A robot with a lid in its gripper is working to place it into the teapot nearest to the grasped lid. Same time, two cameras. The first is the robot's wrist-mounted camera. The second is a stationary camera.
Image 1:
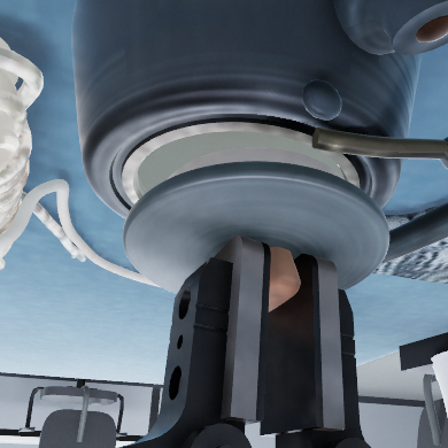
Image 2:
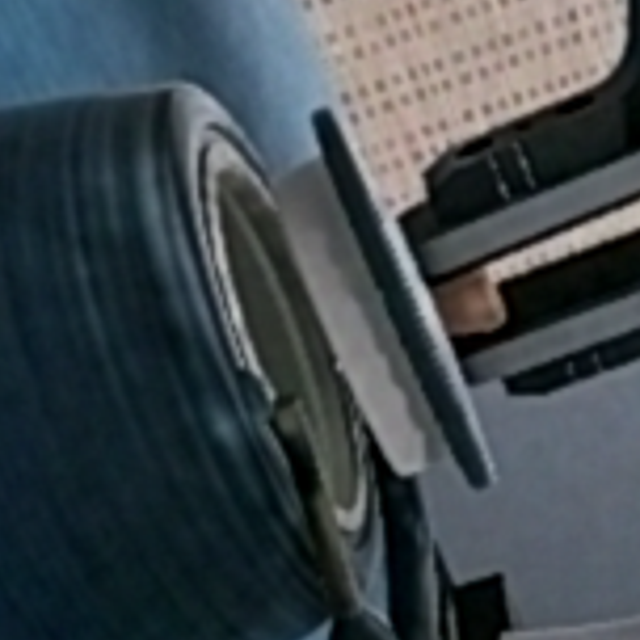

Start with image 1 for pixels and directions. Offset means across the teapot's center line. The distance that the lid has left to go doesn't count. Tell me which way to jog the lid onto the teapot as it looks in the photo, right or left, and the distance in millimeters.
Left, 3.8 millimeters
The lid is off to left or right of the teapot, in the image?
Right
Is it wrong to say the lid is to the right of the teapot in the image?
No
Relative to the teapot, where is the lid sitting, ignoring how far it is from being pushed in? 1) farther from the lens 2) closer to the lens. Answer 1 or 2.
2
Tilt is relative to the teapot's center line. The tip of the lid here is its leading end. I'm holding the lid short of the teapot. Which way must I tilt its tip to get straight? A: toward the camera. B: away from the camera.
A
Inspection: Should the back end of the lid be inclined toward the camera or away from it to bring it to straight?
The back end should be inclined 7.1° away from the camera.
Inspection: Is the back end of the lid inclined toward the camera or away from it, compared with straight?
The back end is inclined 7.1° toward the camera.
